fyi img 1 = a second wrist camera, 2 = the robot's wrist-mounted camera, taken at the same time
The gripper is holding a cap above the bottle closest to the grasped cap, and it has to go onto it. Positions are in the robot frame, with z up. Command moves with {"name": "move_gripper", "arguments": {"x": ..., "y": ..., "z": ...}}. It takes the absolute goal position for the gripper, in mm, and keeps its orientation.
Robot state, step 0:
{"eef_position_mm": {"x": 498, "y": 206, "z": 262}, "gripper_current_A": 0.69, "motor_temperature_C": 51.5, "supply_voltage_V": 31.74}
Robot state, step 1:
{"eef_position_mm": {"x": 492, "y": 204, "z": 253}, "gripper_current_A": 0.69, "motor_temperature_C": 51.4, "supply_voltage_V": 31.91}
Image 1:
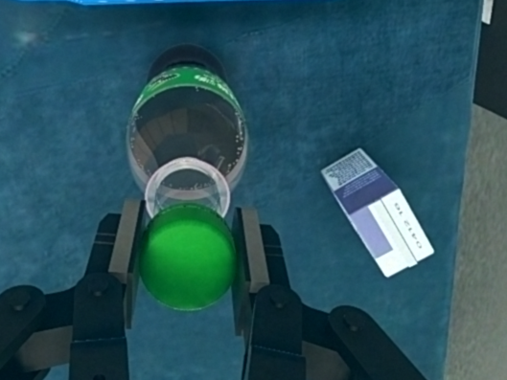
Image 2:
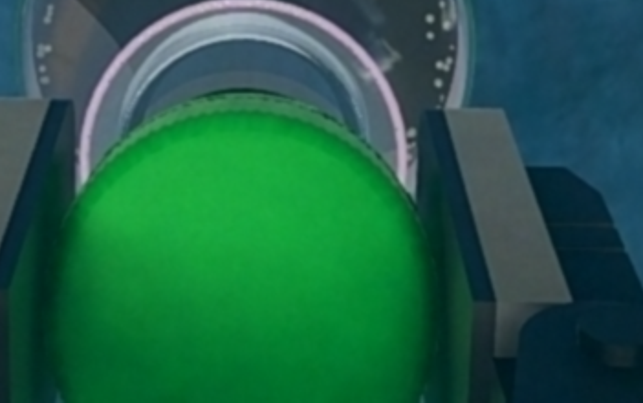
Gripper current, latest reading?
0.69 A
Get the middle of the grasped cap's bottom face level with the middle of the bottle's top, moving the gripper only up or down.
{"name": "move_gripper", "arguments": {"x": 492, "y": 204, "z": 237}}
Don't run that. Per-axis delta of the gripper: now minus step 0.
{"x": -6, "y": -2, "z": -9}
